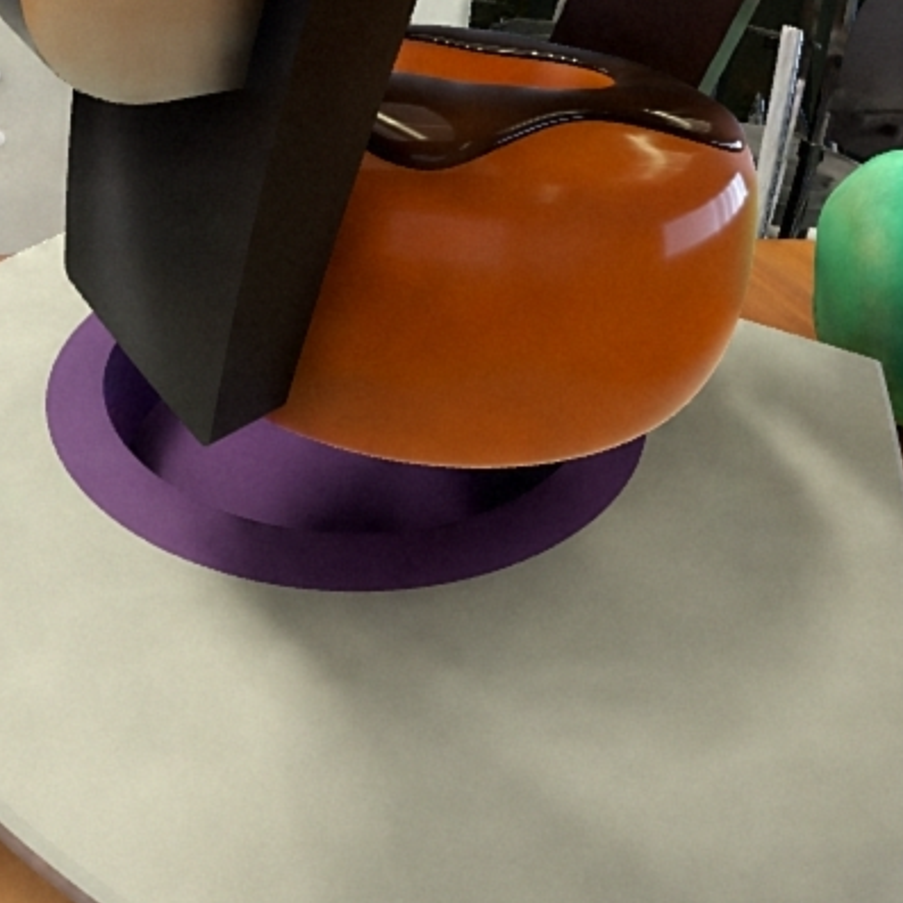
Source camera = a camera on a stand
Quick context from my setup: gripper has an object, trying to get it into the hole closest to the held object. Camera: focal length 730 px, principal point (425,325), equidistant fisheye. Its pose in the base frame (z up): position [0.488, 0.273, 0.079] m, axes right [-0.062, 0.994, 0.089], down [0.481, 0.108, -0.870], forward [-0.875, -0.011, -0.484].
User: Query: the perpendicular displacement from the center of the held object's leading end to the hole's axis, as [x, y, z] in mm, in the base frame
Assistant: [-7.8, -10.5, 0.0]
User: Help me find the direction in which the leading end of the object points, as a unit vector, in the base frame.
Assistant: [-0.01, -0.01, -1.00]
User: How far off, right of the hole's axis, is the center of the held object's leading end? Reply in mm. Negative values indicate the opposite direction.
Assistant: 10.0
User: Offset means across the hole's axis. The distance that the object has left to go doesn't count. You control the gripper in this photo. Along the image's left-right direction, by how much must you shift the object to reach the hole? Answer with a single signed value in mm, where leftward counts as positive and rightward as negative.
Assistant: +10.0 mm
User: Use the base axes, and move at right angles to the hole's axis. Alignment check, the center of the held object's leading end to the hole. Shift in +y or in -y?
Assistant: -y
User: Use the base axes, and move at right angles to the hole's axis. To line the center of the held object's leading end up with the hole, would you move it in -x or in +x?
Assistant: -x
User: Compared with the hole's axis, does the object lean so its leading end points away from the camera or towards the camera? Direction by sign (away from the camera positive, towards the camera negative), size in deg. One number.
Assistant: 0
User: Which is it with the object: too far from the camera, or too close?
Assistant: Too close to the camera, 8.5 mm.
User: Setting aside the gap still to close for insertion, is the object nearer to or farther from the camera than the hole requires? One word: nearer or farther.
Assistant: nearer
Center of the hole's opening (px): (348,357)
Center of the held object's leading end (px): (438,299)
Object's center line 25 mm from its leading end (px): (465,68)
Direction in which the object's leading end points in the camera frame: [-0.10, 0.87, 0.49]
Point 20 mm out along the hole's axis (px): (355,208)
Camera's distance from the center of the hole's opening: 9.3 cm
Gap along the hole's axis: 13.5 mm
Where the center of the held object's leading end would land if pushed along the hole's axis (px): (427,401)
